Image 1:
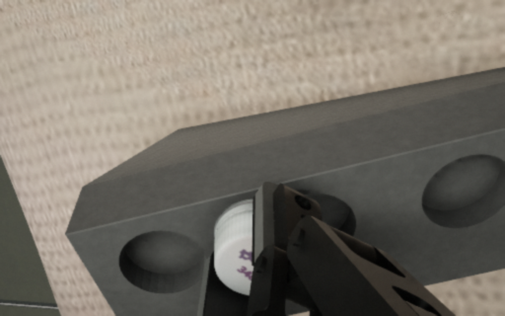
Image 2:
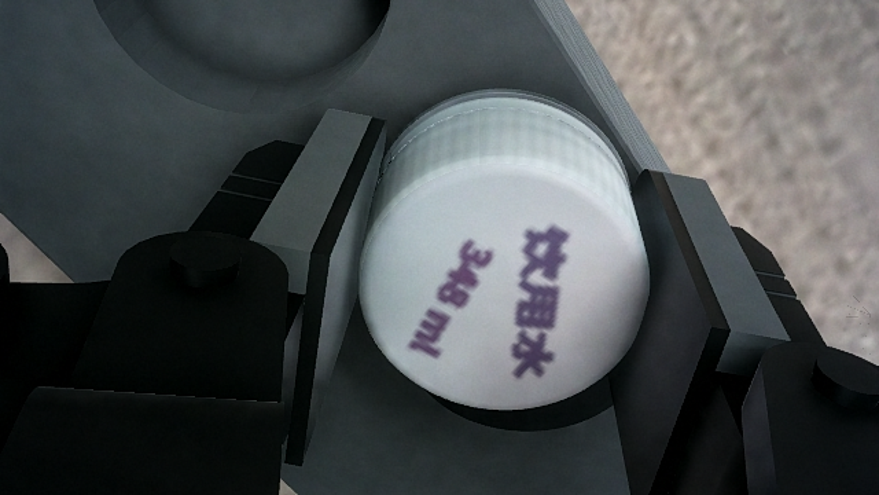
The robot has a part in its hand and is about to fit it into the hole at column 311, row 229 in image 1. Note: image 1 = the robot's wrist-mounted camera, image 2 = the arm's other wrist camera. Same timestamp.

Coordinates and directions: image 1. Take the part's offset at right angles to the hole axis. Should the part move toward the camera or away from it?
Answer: away

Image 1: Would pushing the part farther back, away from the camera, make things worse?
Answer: No

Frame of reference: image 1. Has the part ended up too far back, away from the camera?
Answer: No

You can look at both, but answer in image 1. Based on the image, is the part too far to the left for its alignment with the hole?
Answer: Yes

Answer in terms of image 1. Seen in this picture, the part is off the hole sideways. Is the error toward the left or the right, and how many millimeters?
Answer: Toward the left, 20.8 mm

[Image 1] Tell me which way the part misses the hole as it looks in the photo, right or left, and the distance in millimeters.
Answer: Left, 20.8 millimeters

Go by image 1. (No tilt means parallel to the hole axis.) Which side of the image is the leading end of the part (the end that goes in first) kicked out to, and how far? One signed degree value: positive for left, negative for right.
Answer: -4°

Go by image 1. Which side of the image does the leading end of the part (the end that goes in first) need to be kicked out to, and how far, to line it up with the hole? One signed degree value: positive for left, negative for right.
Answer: 4°
